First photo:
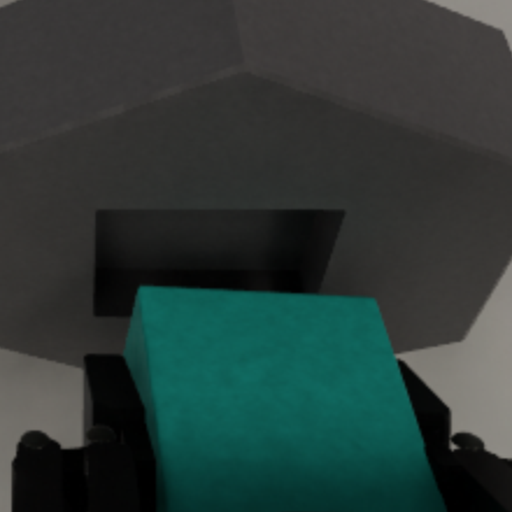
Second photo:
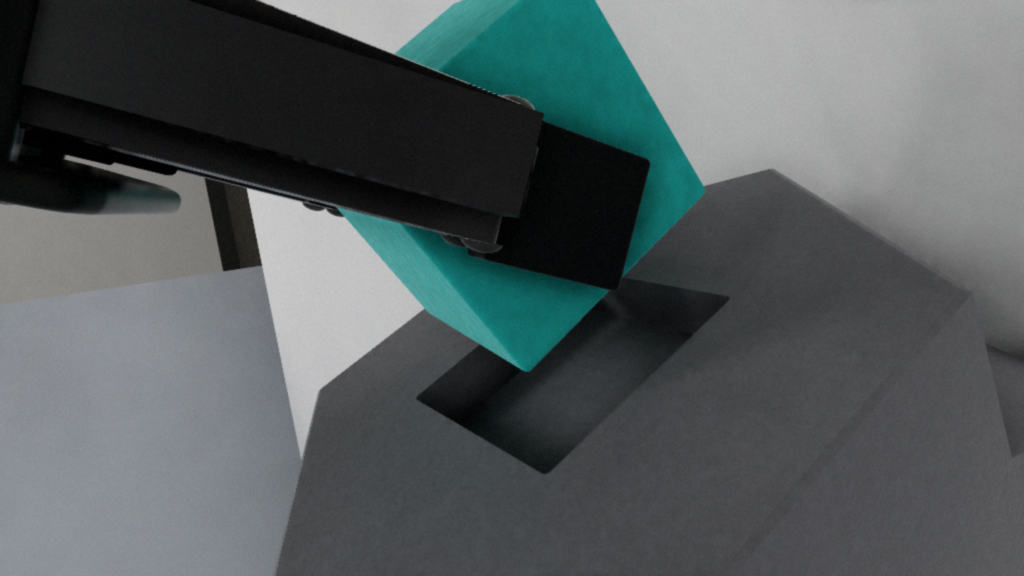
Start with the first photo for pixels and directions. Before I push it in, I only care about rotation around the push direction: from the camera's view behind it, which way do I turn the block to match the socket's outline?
Counterclockwise
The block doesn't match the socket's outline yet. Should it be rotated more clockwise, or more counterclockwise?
It should be rotated more counterclockwise.
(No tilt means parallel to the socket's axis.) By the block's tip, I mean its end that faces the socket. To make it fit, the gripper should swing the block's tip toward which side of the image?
Right
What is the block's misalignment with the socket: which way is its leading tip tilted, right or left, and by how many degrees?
Left, 3 degrees
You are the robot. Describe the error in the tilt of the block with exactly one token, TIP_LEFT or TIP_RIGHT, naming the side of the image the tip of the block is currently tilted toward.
TIP_LEFT
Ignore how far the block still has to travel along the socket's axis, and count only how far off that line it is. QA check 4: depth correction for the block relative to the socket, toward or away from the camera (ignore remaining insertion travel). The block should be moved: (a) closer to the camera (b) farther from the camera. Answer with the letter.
a
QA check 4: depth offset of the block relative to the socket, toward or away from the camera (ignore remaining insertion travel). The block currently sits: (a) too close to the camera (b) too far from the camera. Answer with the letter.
b
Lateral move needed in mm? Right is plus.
-2.3 mm
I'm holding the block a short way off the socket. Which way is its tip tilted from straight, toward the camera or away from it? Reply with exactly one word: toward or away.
away
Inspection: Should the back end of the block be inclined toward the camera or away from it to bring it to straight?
The back end should be inclined 8° away from the camera.
